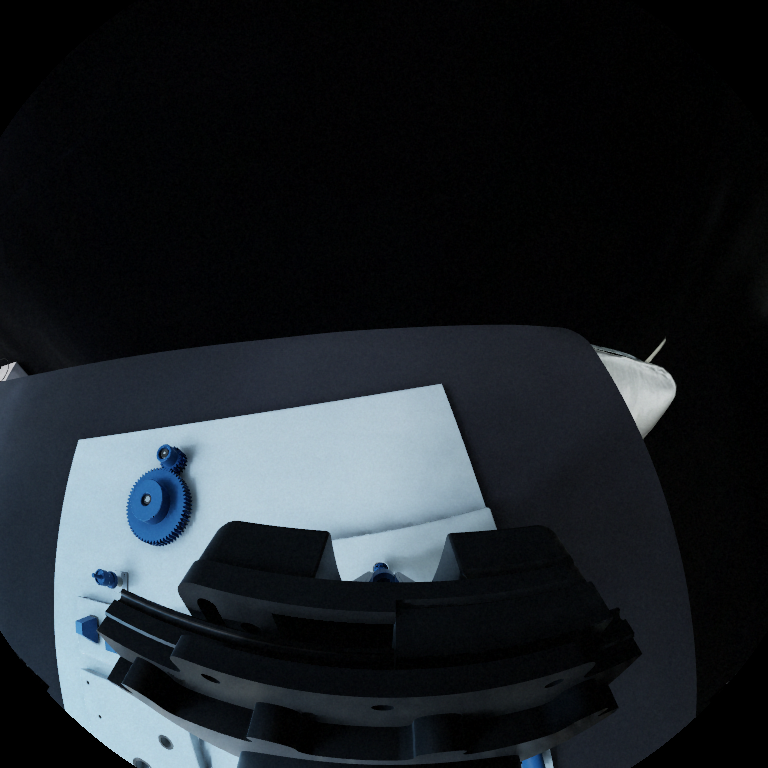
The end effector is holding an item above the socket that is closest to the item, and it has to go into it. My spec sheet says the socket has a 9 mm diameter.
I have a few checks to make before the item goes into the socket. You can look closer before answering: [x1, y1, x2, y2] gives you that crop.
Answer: [340, 500, 440, 600]
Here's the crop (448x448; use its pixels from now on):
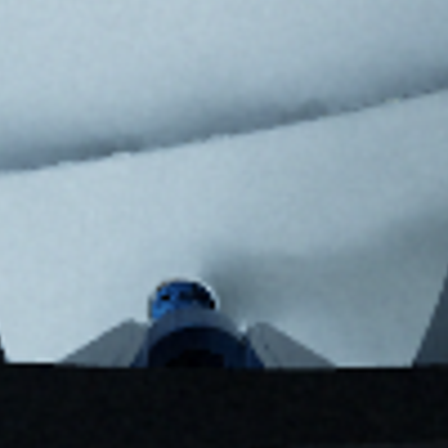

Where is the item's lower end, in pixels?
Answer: (183, 307)

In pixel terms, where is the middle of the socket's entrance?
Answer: (182, 309)

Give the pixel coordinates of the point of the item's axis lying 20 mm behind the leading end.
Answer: (193, 354)

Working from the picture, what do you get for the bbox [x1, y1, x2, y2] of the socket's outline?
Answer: [148, 276, 216, 341]

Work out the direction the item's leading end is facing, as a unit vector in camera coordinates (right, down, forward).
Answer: [-0.06, 0.29, 0.95]

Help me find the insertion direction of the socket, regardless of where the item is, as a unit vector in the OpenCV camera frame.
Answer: [0.01, 0.62, 0.79]

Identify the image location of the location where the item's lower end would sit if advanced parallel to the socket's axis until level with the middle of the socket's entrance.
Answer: (184, 310)

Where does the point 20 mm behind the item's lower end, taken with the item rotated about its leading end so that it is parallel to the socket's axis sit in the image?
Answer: (179, 294)

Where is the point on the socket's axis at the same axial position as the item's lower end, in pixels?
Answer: (181, 306)

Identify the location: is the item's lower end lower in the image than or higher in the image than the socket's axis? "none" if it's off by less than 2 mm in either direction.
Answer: none

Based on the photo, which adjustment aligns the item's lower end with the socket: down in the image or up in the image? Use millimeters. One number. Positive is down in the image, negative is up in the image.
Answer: -0.2

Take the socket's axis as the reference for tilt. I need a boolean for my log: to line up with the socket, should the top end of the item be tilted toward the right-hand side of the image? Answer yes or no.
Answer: no

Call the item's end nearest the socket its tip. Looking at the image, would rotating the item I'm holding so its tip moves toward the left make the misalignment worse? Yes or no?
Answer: Yes

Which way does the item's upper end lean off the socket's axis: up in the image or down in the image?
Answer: Down

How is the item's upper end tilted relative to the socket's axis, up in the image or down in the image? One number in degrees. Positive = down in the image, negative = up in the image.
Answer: 21

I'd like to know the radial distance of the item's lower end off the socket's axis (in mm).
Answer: 0.3 mm
